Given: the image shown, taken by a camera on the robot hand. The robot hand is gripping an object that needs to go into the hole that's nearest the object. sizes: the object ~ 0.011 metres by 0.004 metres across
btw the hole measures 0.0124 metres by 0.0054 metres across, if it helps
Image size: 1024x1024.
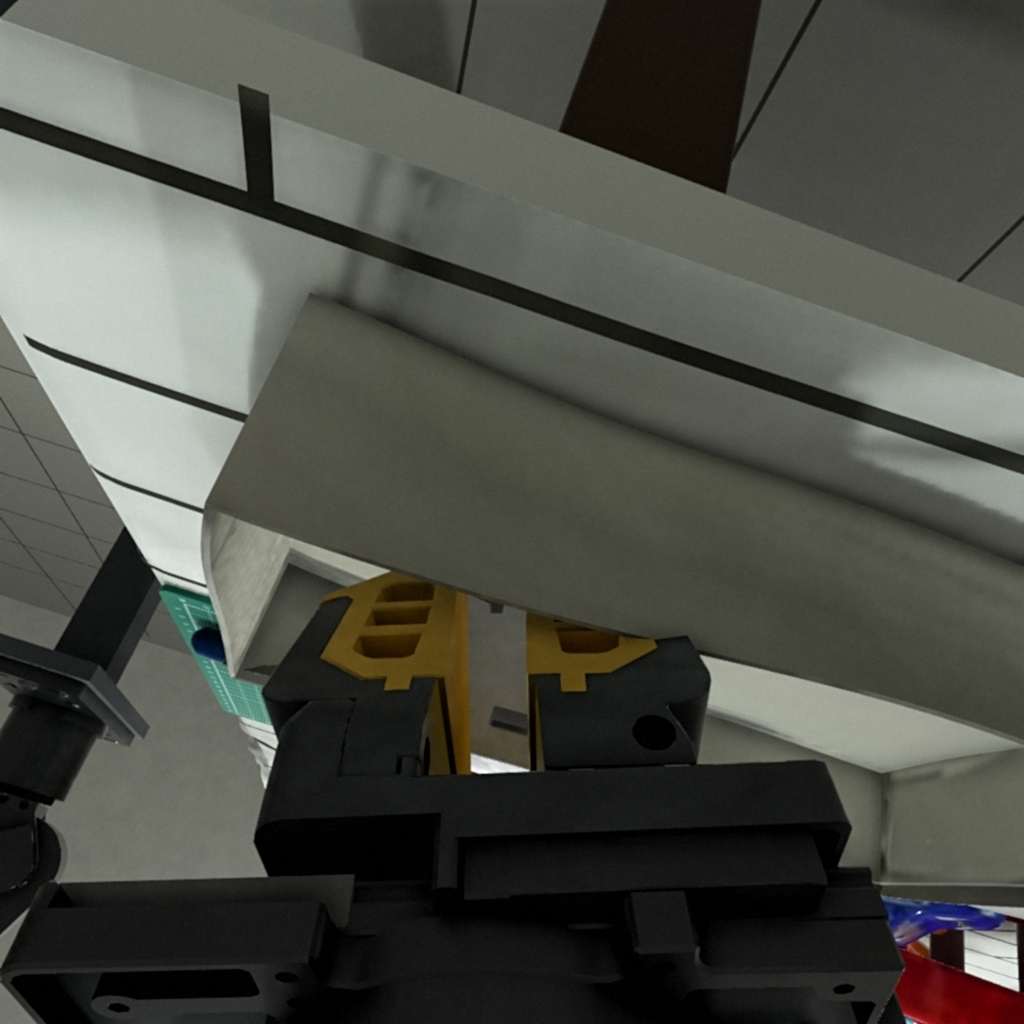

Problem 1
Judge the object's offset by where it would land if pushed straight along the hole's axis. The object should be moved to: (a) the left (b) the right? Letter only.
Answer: b

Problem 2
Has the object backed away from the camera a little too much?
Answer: Yes

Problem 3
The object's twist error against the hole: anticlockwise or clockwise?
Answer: The twist error is anticlockwise.
